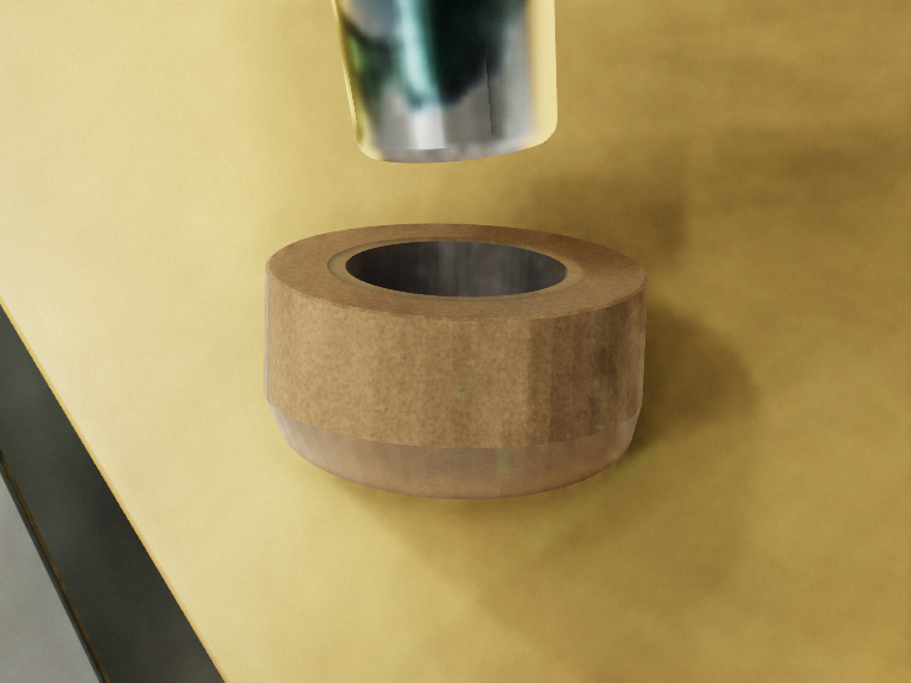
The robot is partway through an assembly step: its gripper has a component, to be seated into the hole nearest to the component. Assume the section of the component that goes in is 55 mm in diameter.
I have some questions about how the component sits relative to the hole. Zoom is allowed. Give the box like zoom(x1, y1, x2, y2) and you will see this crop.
zoom(270, 0, 670, 400)
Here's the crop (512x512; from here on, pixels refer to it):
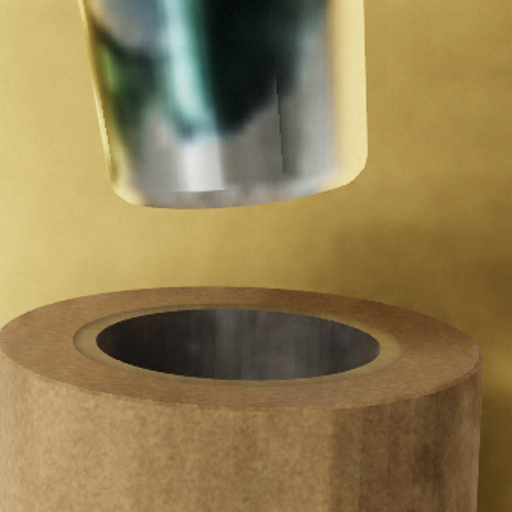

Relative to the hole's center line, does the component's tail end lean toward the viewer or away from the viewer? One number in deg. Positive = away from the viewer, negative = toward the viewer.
3

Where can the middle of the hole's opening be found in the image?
(238, 343)

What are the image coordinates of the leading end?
(240, 188)

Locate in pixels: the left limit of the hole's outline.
(95, 339)

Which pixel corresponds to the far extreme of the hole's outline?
(239, 309)

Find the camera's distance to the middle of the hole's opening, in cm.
87.8 cm

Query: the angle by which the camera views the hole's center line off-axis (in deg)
76

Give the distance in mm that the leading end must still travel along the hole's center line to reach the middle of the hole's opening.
31.8 mm

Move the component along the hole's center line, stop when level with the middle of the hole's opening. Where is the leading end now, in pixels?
(235, 343)

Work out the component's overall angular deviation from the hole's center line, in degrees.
8
